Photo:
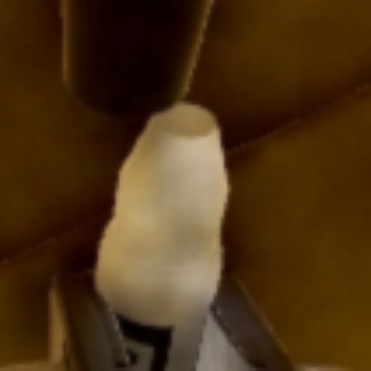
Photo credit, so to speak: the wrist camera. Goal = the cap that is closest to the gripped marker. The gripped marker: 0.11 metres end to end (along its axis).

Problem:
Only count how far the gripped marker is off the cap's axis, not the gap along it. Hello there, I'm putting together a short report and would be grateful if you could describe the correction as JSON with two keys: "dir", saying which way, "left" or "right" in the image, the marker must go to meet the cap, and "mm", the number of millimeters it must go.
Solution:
{"dir": "left", "mm": 8}
